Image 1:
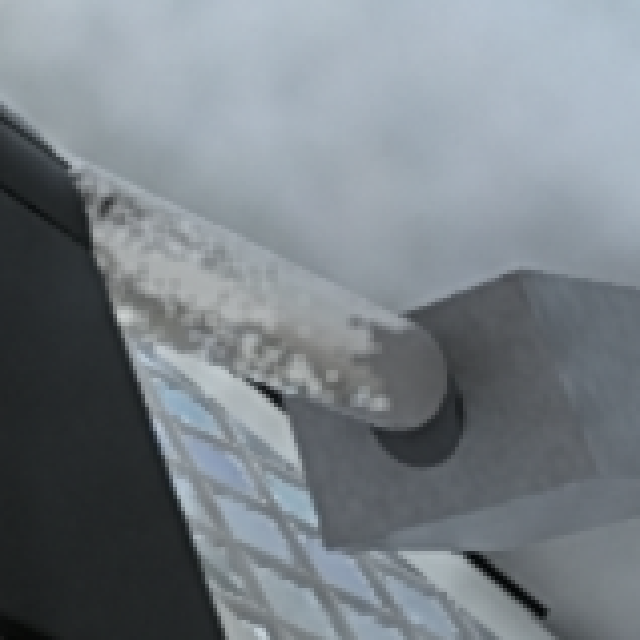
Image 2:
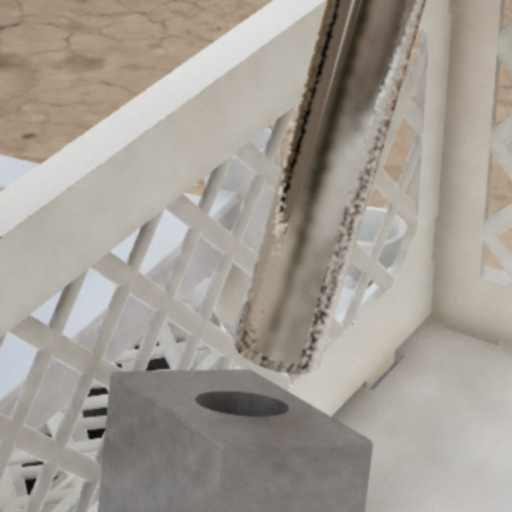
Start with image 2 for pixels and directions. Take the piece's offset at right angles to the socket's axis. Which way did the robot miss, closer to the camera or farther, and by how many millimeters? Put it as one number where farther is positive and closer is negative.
-3.3 mm
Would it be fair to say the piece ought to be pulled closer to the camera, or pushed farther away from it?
pushed
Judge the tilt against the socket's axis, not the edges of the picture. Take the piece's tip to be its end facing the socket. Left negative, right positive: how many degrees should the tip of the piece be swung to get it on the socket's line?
9°
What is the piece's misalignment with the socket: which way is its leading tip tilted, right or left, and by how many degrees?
Left, 9 degrees
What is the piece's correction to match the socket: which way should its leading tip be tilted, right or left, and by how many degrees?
Right, 9 degrees
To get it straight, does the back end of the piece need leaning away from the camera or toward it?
Away from the camera
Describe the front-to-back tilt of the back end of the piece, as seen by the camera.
Leaning toward the camera
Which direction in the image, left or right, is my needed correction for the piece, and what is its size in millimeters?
Left, 5.2 mm
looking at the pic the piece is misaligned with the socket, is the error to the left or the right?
to the right
